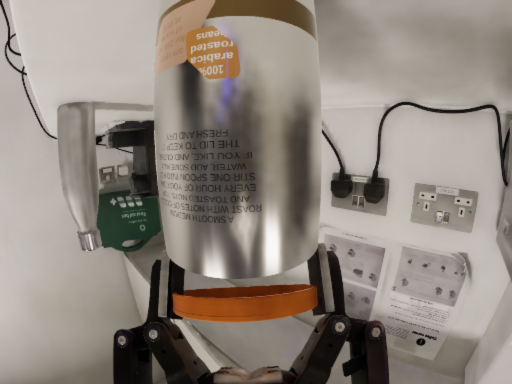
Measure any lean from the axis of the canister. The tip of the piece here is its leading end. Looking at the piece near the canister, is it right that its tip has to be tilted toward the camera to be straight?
Yes
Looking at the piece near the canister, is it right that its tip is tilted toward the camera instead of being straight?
No
